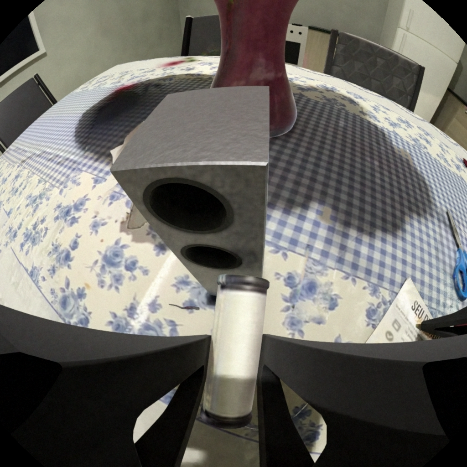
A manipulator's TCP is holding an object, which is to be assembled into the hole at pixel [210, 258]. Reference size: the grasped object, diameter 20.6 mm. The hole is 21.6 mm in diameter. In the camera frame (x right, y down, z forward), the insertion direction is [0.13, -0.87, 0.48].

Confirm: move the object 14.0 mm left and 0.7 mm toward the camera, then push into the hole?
Not yet. Tilt the object's rear end 8° toward the camera, pivoting on its leading end. Then make that move, and guide it straight in.
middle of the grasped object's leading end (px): (243, 278)
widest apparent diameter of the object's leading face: 52 px
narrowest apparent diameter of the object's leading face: 7 px
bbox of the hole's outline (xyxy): [184, 246, 237, 268]
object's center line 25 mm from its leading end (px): (236, 341)
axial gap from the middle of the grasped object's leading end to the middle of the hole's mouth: 6.2 mm
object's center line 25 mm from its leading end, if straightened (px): (235, 342)
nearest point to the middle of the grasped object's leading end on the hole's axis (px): (208, 272)
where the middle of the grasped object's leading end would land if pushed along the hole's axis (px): (245, 264)
